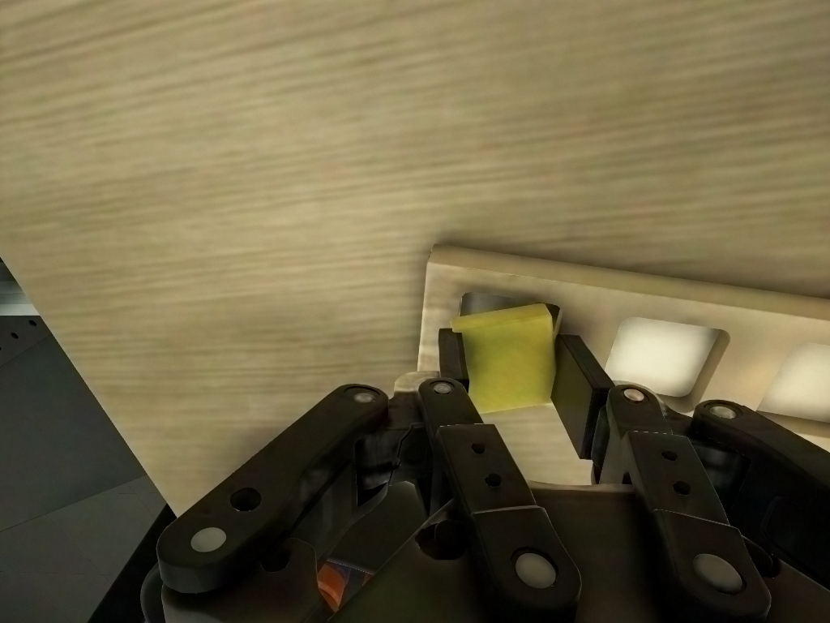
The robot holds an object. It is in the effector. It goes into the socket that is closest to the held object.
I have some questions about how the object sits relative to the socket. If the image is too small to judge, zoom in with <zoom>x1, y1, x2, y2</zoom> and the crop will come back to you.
<zoom>380, 280, 560, 460</zoom>
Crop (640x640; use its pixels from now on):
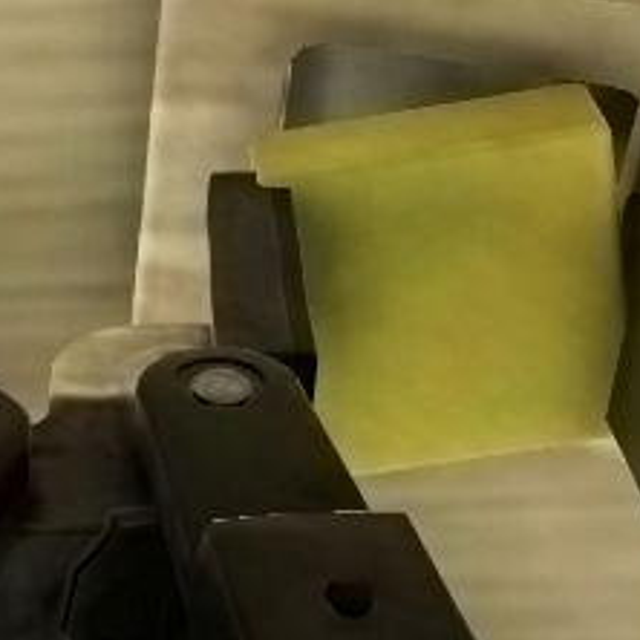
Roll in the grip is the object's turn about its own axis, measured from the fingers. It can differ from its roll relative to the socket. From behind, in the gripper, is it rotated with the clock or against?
against
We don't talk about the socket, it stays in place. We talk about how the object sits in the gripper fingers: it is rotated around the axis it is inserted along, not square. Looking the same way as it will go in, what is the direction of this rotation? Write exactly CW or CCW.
CCW
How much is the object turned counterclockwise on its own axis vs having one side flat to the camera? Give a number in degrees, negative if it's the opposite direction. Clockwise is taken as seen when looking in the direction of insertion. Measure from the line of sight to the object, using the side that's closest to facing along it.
-9
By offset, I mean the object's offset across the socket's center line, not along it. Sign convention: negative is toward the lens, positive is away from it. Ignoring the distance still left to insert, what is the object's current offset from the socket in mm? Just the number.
-2
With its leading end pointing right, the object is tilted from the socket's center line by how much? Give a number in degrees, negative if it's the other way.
-11
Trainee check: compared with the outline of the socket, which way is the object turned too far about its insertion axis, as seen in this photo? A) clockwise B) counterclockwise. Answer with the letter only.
B
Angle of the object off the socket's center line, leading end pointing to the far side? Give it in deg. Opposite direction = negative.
12
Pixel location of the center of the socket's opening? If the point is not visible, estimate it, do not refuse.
[441, 221]
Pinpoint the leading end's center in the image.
[435, 257]
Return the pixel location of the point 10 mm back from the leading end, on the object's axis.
[451, 309]
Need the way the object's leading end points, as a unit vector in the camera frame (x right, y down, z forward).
[0.00, -0.38, 0.92]
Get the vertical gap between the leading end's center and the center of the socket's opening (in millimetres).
8 mm
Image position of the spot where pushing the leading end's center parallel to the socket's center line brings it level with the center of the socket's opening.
[439, 208]
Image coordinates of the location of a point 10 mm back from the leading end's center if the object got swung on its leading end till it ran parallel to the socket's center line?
[428, 327]
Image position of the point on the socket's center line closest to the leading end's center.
[436, 271]
